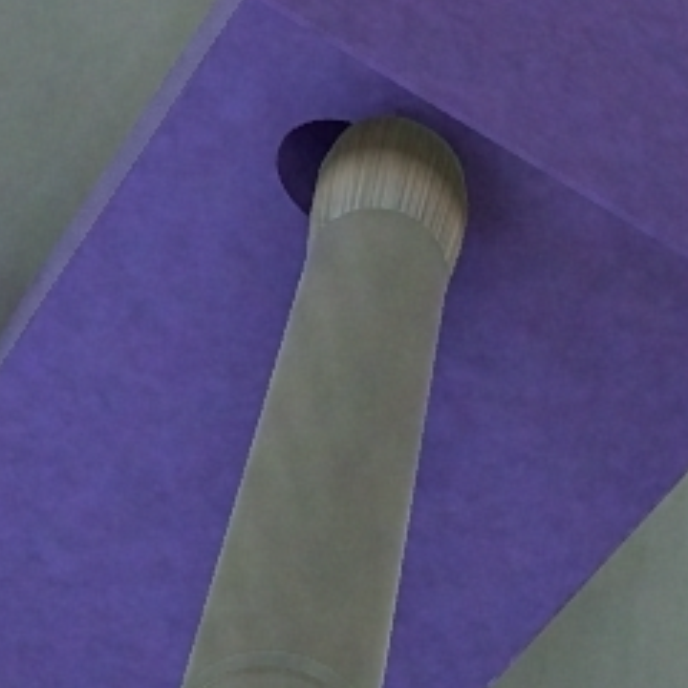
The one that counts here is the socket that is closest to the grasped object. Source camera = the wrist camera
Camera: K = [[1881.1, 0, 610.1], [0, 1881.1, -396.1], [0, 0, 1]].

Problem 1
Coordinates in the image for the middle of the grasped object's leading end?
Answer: [402, 155]

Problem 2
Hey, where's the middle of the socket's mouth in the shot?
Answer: [350, 180]

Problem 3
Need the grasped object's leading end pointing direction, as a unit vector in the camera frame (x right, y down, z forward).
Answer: [0.01, -0.25, 0.97]

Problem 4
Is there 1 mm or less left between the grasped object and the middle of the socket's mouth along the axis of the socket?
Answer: Yes

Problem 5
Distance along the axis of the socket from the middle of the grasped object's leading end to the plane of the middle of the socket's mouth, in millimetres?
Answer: 0.9 mm

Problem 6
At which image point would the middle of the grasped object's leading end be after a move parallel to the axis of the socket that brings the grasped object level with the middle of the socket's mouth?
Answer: [405, 147]

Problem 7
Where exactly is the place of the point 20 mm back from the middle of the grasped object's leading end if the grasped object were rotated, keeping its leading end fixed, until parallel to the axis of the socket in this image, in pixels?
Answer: [321, 376]

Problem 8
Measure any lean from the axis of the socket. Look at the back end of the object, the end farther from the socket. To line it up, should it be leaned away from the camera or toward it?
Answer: Away

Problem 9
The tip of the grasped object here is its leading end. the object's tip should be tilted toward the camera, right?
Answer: yes

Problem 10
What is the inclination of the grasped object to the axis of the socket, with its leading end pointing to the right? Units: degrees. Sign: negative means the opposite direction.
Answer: -4.0

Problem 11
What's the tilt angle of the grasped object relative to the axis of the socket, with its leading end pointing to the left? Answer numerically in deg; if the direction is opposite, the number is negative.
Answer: +4.0

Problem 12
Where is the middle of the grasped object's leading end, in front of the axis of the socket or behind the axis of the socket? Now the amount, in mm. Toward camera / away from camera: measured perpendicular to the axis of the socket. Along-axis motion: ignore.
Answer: 4.3 mm in front
